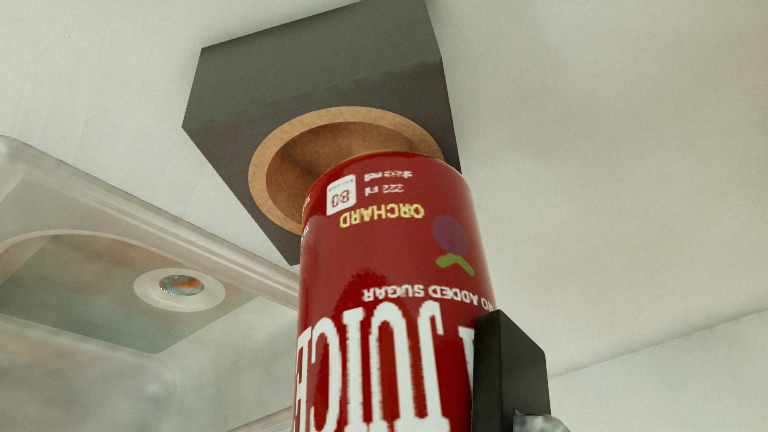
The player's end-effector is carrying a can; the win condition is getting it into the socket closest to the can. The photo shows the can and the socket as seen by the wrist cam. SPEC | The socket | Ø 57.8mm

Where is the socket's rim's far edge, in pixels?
(356, 232)
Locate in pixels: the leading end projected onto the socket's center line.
(350, 201)
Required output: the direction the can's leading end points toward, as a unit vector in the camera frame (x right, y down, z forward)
[-0.06, -0.81, 0.59]
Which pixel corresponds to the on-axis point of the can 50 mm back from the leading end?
(398, 335)
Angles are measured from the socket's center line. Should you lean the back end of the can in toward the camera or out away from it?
toward
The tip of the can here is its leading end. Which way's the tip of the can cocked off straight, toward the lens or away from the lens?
Toward
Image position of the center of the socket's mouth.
(349, 184)
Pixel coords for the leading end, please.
(387, 196)
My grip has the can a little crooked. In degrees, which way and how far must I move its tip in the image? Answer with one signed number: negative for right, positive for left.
2°
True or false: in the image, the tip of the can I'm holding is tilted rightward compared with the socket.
True
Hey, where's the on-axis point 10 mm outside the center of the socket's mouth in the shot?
(350, 206)
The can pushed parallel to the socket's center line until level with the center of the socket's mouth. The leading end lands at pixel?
(384, 179)
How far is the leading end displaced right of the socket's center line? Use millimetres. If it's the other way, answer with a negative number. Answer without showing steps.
13
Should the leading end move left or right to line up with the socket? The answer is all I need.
left
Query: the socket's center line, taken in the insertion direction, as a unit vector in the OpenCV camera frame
[-0.10, -0.78, 0.62]
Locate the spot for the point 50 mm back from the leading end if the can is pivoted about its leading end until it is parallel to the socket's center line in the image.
(405, 331)
